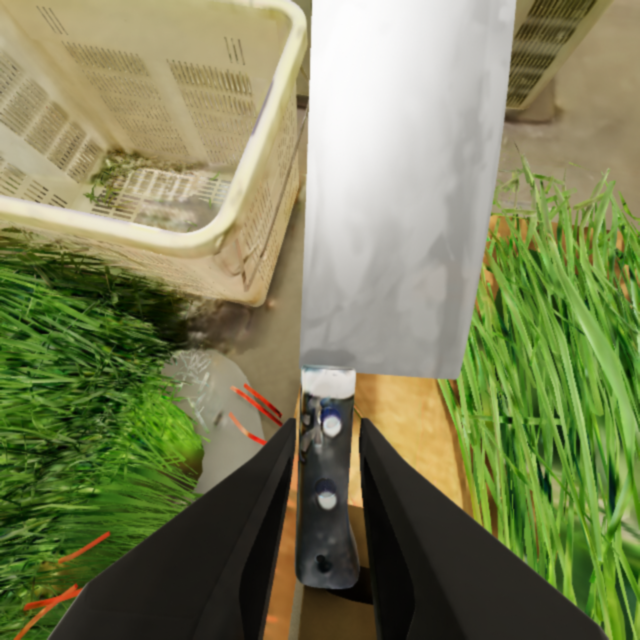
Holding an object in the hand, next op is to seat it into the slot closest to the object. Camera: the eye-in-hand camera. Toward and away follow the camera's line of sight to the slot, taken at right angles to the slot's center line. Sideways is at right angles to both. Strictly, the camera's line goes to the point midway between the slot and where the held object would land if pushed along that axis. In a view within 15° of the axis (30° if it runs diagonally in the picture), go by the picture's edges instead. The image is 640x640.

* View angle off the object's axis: 36.9°
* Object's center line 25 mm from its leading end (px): (328, 532)
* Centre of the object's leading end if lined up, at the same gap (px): (357, 580)
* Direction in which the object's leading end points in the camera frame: [-0.14, 0.98, 0.13]
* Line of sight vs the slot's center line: 38.6°
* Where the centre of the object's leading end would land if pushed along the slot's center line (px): (320, 580)
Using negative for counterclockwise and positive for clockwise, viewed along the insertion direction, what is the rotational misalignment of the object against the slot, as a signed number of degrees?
-1.9°
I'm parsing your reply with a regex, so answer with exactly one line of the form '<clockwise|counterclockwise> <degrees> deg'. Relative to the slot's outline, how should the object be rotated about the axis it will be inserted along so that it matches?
clockwise 1.9 deg
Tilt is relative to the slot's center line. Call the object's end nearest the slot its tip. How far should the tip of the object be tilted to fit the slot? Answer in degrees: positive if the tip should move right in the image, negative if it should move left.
-3.6°
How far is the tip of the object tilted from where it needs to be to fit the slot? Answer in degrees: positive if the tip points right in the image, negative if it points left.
+3.6°
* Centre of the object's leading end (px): (321, 578)
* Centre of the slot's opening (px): (356, 582)
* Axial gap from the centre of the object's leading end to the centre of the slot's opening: 1.4 mm
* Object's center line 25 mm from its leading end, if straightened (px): (332, 533)
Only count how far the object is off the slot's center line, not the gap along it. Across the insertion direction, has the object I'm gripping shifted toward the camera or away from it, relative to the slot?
It has shifted toward the camera.
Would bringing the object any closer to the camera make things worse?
Yes
